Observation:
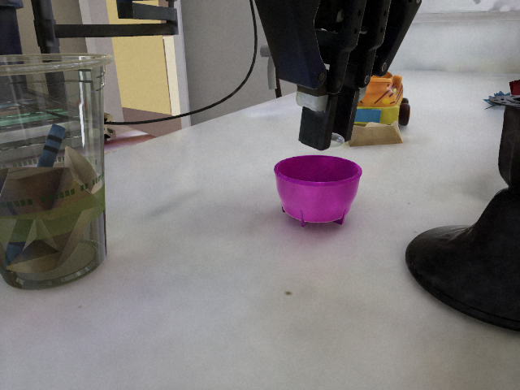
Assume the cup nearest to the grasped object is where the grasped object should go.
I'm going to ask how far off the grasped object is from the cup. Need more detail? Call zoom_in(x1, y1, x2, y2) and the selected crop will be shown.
zoom_in(250, 90, 410, 250)
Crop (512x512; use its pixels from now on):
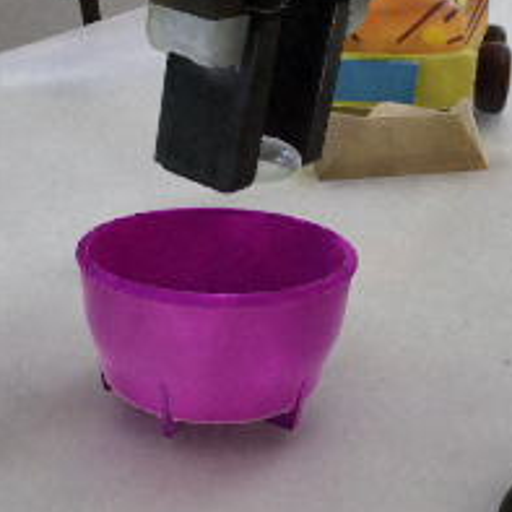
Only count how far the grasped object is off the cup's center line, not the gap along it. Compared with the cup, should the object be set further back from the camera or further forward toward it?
Further forward
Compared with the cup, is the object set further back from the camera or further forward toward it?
Further back
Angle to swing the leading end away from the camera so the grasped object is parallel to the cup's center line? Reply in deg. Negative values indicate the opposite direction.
-0.4
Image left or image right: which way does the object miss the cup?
Image right
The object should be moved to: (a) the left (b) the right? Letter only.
a
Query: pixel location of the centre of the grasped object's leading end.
(250, 172)
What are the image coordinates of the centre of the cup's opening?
(215, 247)
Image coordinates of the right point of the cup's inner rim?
(346, 251)
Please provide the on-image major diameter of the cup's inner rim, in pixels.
259 px
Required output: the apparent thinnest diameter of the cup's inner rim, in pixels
83 px
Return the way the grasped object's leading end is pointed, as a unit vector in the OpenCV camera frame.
[0.01, 0.92, 0.39]
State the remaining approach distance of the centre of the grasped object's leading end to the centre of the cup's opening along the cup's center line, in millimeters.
14.1 mm
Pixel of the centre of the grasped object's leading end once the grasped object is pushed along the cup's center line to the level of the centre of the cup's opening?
(247, 235)
